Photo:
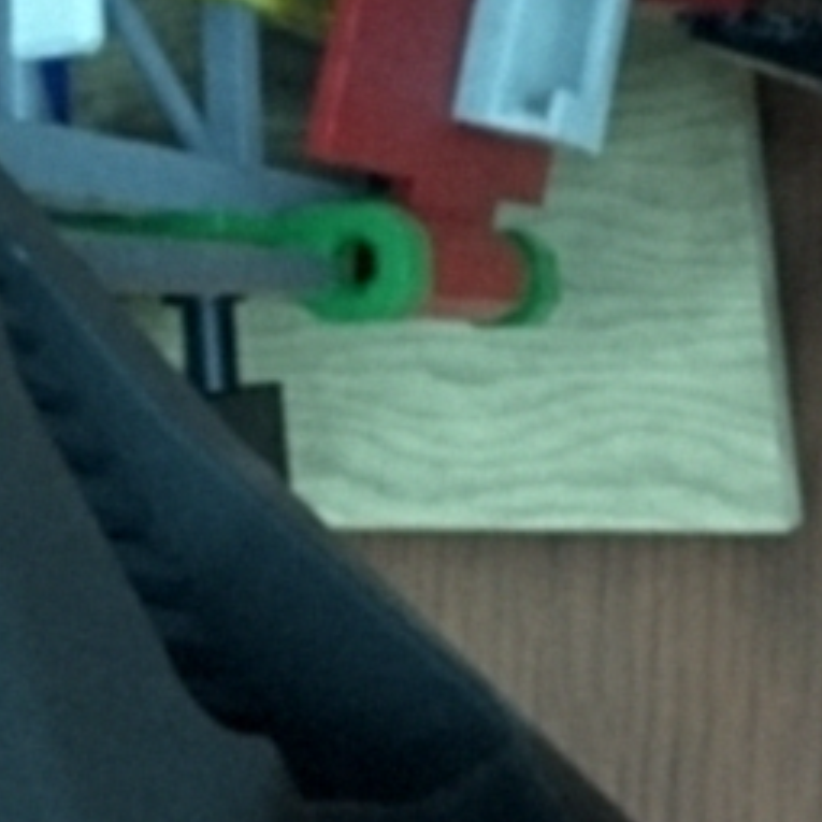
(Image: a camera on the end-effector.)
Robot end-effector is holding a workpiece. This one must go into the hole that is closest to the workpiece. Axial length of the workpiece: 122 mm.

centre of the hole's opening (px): (348, 262)
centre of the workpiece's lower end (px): (328, 273)
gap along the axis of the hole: 2.0 mm
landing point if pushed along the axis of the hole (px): (334, 274)
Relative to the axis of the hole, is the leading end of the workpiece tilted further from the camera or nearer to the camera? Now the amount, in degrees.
0.7 deg further
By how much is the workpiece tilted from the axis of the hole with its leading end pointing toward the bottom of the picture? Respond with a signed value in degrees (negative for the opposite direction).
-1.0
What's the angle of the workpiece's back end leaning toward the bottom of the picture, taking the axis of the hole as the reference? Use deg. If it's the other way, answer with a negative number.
1.0
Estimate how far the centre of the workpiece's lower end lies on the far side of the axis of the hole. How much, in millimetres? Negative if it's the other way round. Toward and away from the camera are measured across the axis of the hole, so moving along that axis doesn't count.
1.9
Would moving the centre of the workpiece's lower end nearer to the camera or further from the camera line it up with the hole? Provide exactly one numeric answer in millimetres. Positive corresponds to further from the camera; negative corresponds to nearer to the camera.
-1.9
